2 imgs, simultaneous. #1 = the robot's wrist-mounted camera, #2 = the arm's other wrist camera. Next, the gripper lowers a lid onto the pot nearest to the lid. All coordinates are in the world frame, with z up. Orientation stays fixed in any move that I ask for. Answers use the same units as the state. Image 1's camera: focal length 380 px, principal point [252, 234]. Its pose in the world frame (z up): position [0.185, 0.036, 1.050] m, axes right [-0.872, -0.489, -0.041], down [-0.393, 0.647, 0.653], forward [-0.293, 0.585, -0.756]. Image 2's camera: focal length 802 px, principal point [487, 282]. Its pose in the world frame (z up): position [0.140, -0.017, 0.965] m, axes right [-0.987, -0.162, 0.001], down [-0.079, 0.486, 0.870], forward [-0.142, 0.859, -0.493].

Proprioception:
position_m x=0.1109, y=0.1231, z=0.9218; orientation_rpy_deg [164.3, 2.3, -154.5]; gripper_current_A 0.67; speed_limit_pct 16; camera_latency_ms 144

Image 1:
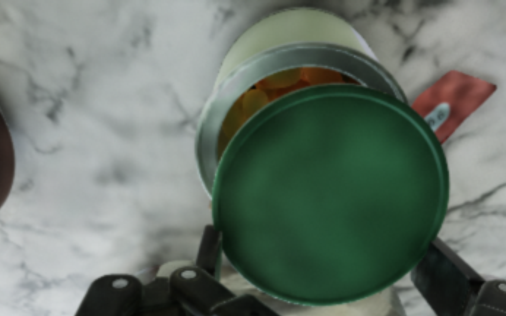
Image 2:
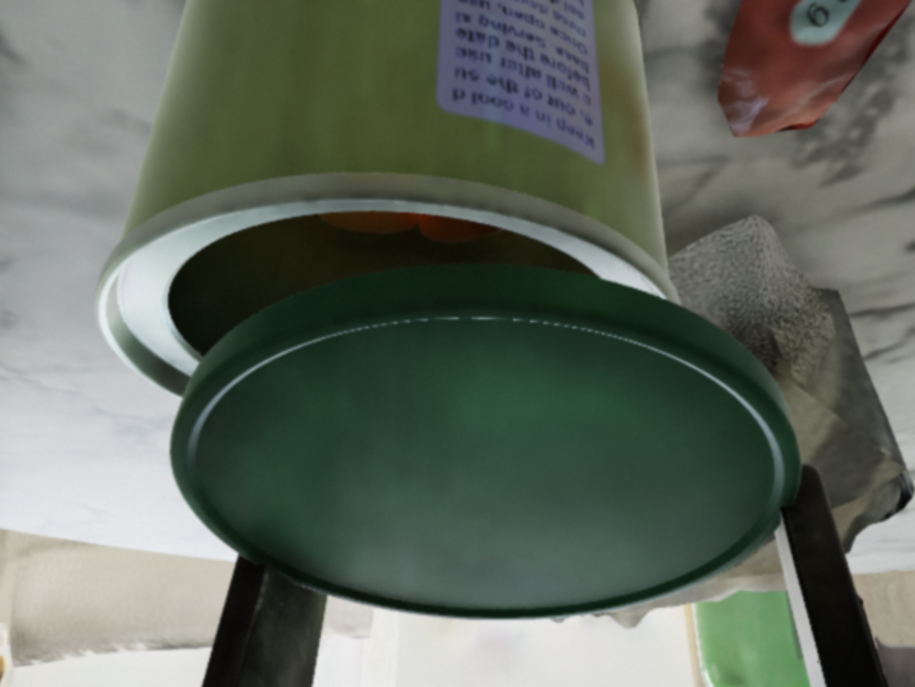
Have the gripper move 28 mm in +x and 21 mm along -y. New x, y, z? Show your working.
Now at x=0.1109, y=0.1231, z=0.9218
Move by x=0.0280, y=-0.0210, z=0.0000
x: 0.1109 + 0.0280 = 0.1389
y: 0.1231 - 0.0210 = 0.1021
z: 0.9218 + 0.0000 = 0.9218
So: x=0.1389, y=0.1021, z=0.9218
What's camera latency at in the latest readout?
144 ms
